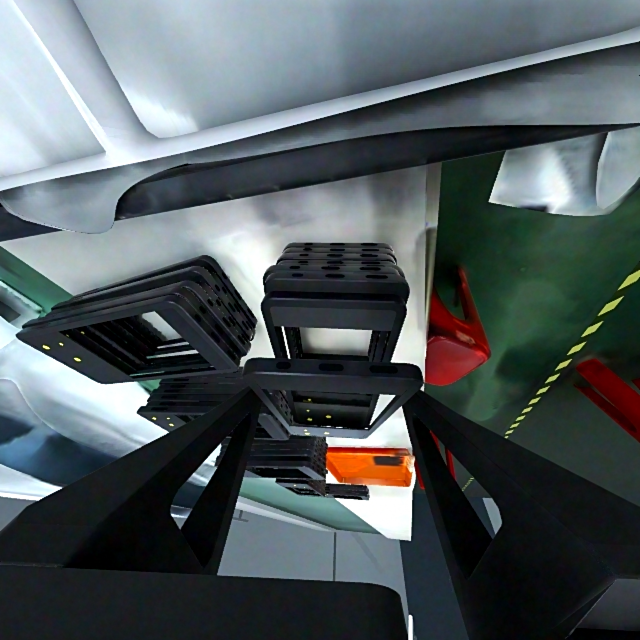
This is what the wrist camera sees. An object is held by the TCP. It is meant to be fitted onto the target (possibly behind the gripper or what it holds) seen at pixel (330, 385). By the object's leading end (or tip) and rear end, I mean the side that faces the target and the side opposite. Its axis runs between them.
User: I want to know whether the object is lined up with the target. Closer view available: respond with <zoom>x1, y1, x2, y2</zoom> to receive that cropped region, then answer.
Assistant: <zoom>130, 210, 430, 510</zoom>
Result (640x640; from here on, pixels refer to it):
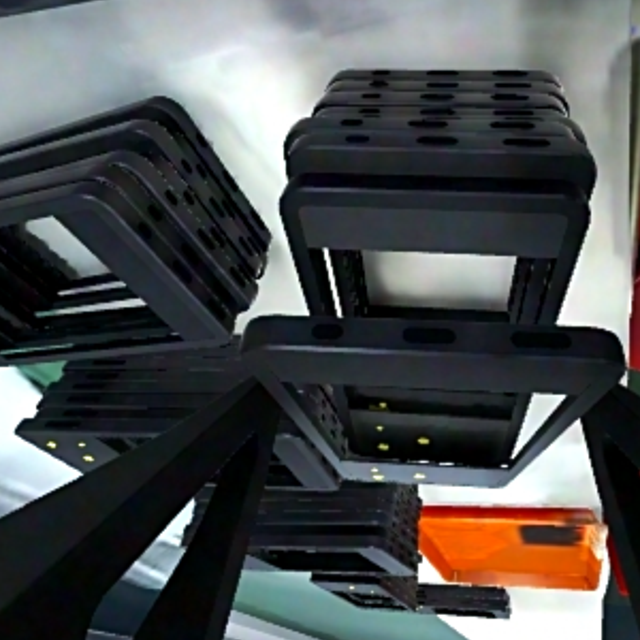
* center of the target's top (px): (428,374)
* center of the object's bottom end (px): (425,425)
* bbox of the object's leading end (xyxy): [235, 311, 632, 472]
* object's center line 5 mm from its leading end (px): (425,441)
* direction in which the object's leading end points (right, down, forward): [0.05, -0.81, 0.59]
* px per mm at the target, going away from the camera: 1.5
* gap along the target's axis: 15.9 mm
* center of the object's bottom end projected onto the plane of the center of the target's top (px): (428,382)

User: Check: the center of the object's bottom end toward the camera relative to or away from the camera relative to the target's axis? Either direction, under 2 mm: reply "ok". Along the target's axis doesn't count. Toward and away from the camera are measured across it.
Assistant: away

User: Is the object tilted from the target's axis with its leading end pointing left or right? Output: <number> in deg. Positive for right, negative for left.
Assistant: -2

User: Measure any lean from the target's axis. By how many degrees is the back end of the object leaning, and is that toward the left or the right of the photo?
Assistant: 2°, toward the right.

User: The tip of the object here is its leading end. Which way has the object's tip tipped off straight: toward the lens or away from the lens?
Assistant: Toward the lens, by 10°.

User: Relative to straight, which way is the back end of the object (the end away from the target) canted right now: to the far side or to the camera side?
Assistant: Far side

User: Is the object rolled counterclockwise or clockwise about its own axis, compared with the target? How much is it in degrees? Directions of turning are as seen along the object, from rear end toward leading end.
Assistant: 1° clockwise
